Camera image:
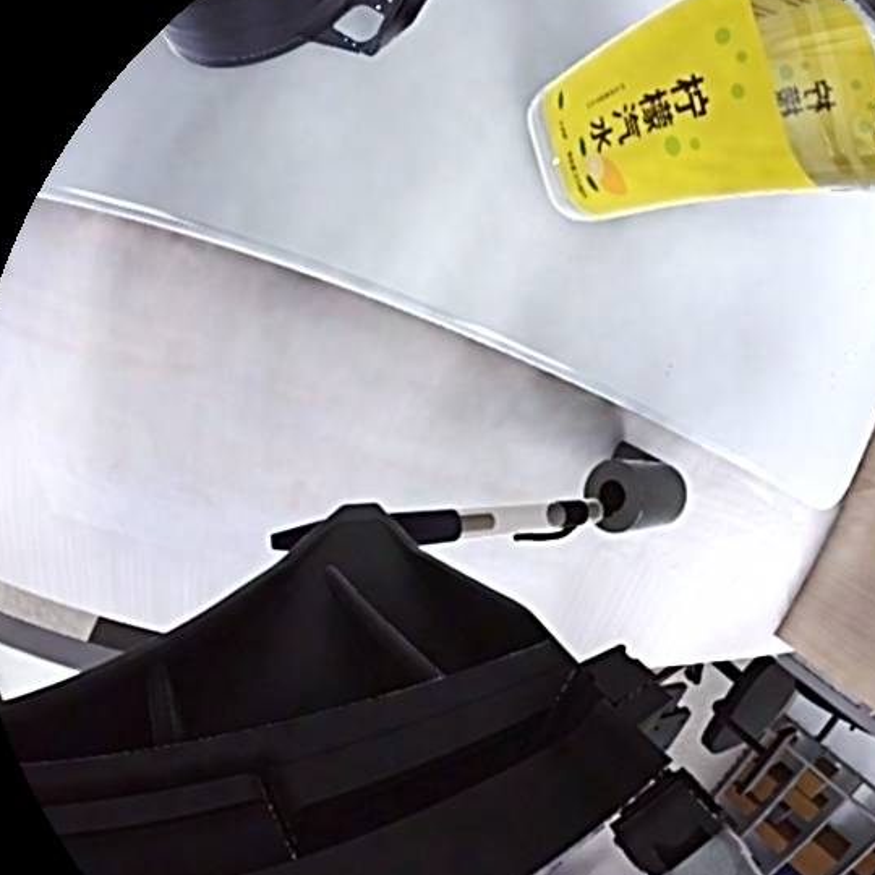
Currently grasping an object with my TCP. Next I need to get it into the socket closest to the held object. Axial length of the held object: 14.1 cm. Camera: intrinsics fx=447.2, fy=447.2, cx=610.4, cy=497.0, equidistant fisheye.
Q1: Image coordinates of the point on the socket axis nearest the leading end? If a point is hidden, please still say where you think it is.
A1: [611, 496]
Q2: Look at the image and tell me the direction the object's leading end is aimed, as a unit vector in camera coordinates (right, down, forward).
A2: [0.60, -0.04, 0.80]
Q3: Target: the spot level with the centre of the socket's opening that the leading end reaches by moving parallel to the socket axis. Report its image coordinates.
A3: [608, 509]
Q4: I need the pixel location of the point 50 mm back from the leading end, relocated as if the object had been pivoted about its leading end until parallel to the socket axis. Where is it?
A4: [527, 516]
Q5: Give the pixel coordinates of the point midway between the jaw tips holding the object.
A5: [355, 526]
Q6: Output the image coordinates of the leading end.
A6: [607, 509]
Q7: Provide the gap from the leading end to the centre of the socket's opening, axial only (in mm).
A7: 0.5 mm
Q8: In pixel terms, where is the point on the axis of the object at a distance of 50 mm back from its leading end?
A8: [525, 517]
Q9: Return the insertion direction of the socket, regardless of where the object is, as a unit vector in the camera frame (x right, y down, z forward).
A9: [0.59, -0.03, 0.81]
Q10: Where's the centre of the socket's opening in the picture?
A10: [611, 496]
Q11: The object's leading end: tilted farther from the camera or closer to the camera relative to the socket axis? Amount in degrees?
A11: Closer, 1.1°
